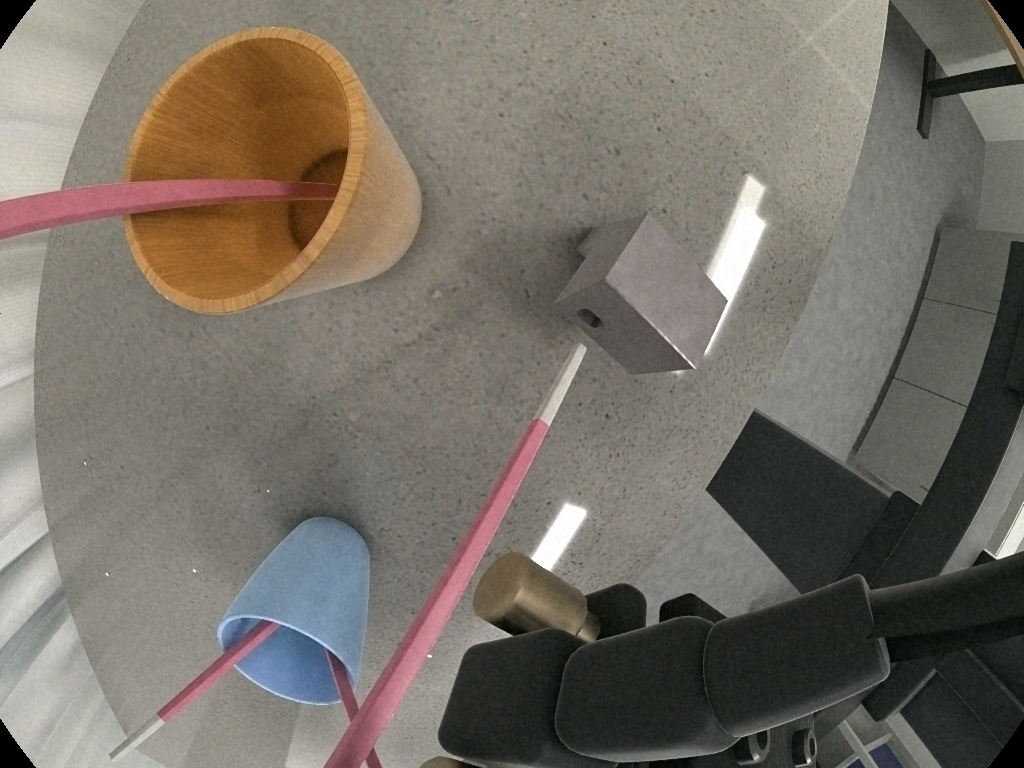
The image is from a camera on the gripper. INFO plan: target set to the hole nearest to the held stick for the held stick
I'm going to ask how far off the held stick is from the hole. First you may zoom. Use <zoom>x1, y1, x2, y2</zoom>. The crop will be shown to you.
<zoom>510, 280, 640, 410</zoom>
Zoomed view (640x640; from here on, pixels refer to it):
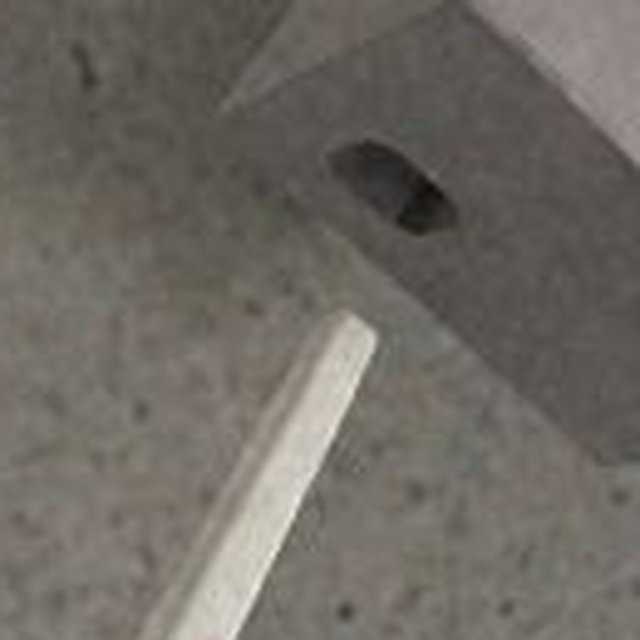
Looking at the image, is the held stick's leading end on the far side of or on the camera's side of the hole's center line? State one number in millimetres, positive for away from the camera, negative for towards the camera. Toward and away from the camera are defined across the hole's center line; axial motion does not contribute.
3
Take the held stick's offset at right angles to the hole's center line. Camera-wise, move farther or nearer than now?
Nearer
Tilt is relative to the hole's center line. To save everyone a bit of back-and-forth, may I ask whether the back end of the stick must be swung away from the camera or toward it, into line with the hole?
Away
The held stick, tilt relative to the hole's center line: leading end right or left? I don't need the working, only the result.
Left
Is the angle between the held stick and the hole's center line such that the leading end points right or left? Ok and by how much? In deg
4° left
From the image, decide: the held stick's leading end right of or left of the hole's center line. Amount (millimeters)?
3 mm right
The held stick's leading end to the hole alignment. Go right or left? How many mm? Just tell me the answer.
3 mm left
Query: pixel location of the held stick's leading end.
(351, 324)
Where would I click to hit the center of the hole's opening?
(393, 189)
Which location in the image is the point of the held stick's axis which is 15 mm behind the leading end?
(282, 457)
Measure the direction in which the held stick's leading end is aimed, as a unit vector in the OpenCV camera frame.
[0.45, -0.75, 0.48]
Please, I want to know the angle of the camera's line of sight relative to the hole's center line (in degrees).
64
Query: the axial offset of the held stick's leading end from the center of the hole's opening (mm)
11
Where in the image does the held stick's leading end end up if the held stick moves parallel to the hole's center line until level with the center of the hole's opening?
(415, 225)
